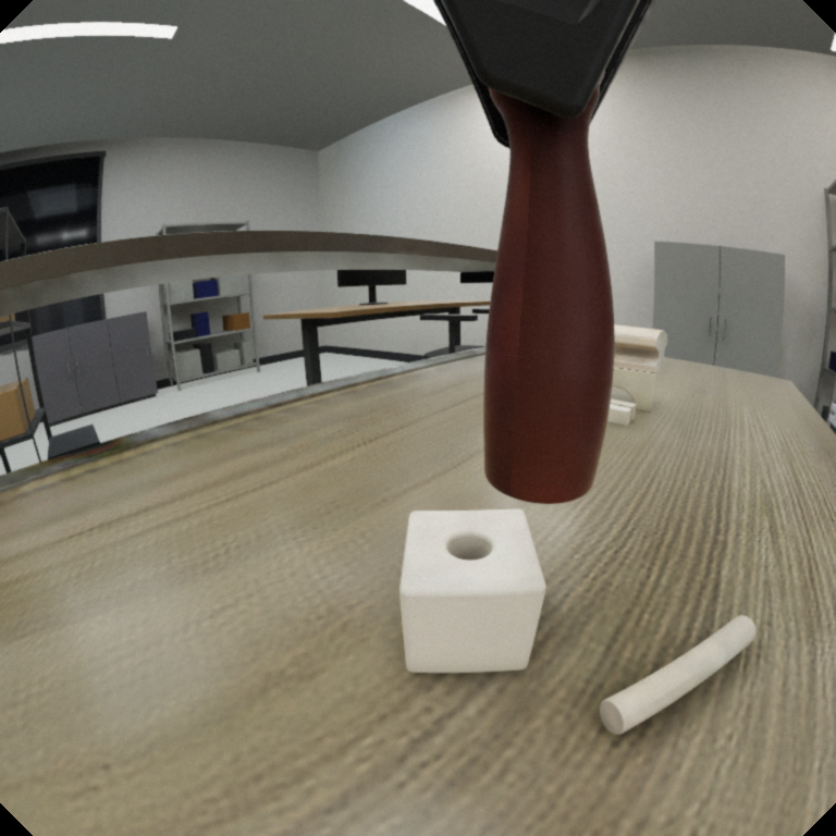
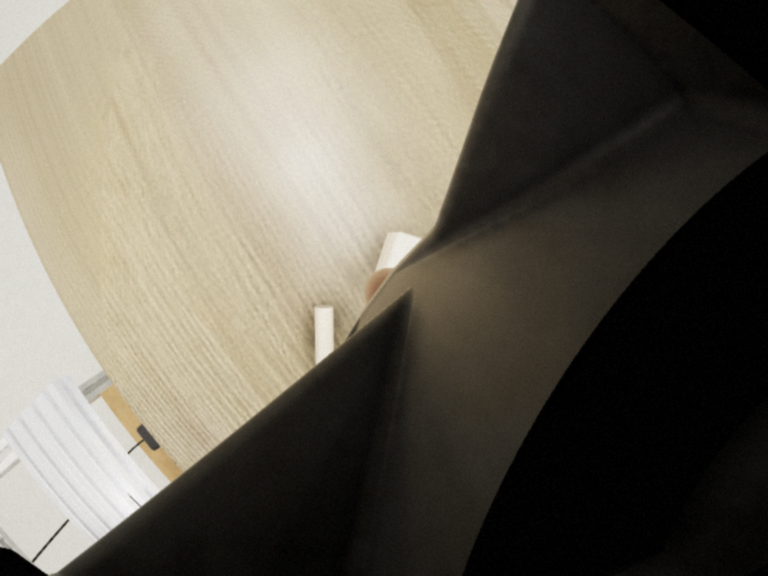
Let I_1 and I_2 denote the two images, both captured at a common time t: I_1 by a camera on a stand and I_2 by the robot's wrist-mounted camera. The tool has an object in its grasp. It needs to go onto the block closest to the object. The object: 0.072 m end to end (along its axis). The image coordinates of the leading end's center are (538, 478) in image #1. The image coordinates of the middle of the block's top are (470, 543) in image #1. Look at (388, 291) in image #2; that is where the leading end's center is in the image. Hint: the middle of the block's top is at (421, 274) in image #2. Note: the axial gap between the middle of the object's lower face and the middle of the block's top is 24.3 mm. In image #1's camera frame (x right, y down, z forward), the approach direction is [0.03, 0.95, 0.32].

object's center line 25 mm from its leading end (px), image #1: (552, 314)
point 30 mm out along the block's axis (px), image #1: (474, 412)
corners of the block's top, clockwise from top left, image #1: (409, 508), (523, 506), (550, 586), (397, 590)
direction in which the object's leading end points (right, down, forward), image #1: [0.01, 0.95, 0.32]
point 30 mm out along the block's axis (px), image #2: (442, 282)
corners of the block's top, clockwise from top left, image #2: (398, 230), (463, 253), (442, 317), (376, 297)
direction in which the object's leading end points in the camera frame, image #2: [-0.14, -0.14, 0.98]
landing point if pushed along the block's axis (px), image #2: (379, 284)
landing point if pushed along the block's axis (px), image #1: (523, 591)
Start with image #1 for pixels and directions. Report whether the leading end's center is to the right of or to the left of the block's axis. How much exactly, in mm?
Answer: 11.6 mm right
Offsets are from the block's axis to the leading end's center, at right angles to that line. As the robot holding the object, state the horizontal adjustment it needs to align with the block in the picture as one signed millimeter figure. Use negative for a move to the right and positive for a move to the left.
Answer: +11.6 mm
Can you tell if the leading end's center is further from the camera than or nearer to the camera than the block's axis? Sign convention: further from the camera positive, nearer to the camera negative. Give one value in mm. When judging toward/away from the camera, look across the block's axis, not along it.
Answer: -14.1
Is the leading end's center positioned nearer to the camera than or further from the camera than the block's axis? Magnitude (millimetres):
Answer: 14.1 mm nearer
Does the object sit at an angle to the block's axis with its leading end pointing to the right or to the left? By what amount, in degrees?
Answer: 1.1° left
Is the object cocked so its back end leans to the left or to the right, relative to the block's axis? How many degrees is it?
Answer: 1.1° right
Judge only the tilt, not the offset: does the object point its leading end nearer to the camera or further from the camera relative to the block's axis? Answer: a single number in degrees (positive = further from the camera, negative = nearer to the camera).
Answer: +0.1
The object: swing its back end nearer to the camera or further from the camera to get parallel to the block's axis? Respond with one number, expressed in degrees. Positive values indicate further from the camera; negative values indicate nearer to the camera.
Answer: +0.1
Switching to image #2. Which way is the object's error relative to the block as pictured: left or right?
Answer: Left
